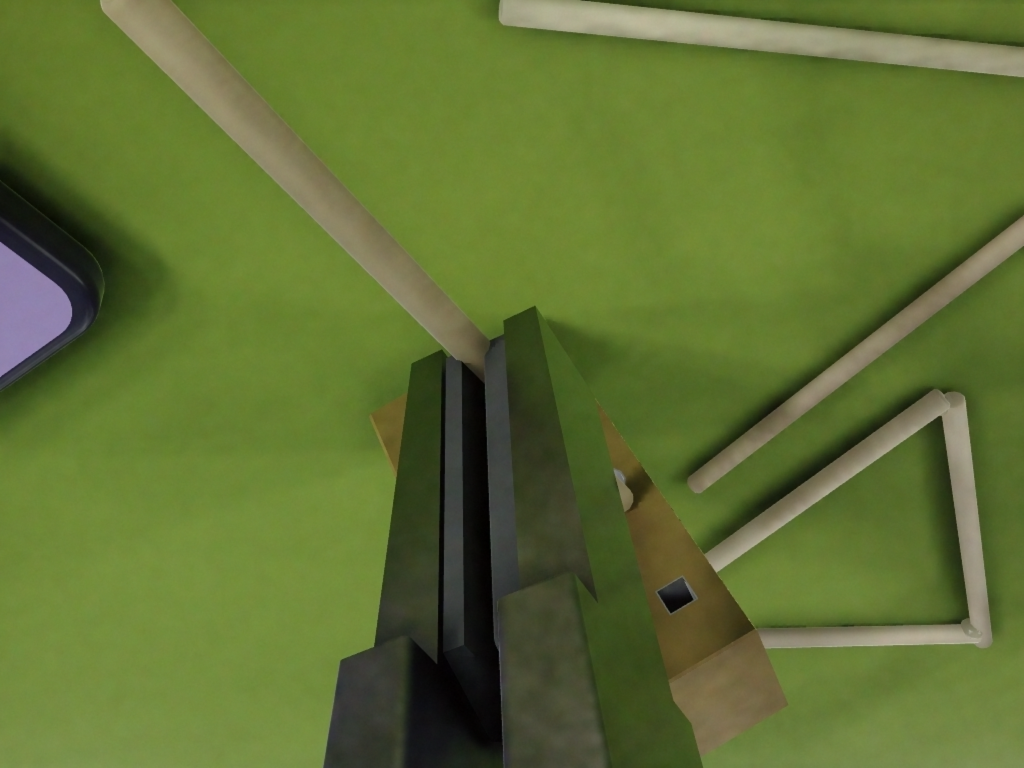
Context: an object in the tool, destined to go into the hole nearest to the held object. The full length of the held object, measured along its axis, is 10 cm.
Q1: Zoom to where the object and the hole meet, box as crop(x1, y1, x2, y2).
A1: crop(550, 430, 690, 570)
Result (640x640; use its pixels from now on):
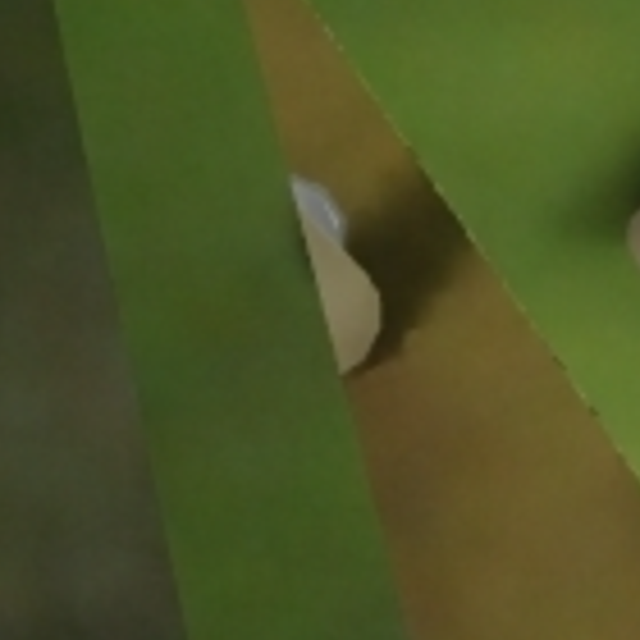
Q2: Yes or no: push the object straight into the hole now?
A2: No. Tilt the object's rear end 9° right and 9° farther from the camera, pivoting on its leading end. Shift the object 0.9 mm left and 4.7 mm farther from the camera. Then push it straight in.
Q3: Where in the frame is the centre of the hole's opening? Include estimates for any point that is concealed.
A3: (254, 250)
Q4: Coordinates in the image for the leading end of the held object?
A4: (325, 327)
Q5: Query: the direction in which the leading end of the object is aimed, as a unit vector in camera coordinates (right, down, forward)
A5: [0.44, 0.46, 0.77]
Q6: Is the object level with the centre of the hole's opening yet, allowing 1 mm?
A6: Yes
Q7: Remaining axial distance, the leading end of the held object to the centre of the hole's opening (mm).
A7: 0.7 mm
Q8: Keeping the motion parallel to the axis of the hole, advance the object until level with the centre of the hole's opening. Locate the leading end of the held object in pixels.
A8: (331, 339)
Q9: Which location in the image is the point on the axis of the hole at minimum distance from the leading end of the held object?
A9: (247, 238)
